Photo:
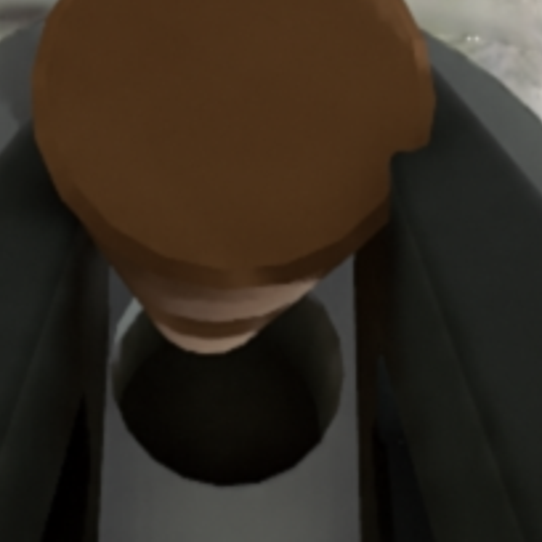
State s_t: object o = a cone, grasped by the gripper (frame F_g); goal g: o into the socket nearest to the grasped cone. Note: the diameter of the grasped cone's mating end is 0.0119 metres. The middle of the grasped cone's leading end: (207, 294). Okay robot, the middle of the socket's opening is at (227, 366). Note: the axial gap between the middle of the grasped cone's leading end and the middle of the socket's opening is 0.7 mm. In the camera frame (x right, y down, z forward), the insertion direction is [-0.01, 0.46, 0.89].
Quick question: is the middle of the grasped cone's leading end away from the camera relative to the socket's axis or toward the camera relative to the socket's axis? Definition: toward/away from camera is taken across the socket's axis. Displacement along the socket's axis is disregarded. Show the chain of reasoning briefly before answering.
Leading end at (207, 294), socket at (227, 366)
Gap along the axis ≈ 0.7 mm
Pushed straight in, it lands at (207, 297)
Its miss has a component of 66.2 px away from the camera
Scale that way ≈ 16.08 px/mm
Offset = 66.2 / 16.08 = 4.1 mm
So: away
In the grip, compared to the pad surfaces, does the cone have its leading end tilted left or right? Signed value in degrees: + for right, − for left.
-2
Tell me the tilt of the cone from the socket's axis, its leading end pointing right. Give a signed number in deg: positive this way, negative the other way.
0
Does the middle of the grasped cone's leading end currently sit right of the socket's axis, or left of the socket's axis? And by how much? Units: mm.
1.7 mm left
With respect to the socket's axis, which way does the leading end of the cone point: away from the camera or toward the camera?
away
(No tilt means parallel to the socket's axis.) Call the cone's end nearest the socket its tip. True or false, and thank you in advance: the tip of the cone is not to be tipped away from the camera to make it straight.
True
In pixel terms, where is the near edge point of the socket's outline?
(213, 486)
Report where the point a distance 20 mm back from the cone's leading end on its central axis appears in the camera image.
(218, 208)
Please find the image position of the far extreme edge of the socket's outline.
(240, 253)
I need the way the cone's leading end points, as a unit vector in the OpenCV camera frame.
[-0.01, 0.41, 0.91]
